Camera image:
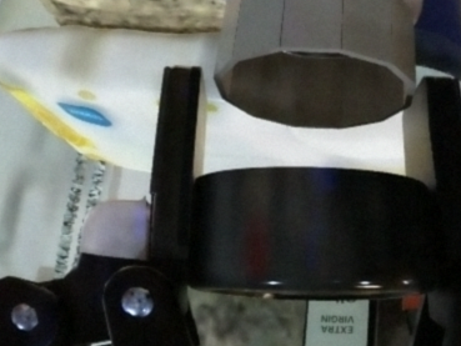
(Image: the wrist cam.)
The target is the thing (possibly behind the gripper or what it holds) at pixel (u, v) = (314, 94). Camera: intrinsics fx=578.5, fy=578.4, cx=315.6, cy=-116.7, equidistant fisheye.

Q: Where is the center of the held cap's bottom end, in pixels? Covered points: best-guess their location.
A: (308, 190)
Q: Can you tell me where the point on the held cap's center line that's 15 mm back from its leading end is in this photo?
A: (310, 266)
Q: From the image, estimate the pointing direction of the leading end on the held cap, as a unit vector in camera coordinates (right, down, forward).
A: [-0.02, -0.73, 0.68]
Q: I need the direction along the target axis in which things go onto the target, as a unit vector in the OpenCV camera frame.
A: [0.06, -0.71, 0.70]
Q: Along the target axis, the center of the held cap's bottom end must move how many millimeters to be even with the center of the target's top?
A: 18 mm
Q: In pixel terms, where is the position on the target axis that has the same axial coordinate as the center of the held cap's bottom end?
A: (308, 181)
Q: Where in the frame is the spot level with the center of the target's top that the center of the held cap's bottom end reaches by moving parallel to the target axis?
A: (313, 107)
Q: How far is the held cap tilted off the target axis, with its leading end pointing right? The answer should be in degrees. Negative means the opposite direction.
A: -5
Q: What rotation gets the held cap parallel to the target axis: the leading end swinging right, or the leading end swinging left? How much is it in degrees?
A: 5° right
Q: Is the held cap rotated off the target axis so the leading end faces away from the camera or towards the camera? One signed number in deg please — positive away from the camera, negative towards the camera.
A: -1
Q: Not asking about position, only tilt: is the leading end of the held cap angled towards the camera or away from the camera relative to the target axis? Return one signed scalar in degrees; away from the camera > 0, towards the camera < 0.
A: -1
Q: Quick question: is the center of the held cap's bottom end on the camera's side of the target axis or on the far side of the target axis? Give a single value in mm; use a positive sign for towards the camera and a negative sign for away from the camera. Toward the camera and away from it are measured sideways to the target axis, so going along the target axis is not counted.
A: -7
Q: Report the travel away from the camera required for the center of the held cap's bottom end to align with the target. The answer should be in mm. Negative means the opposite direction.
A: -7
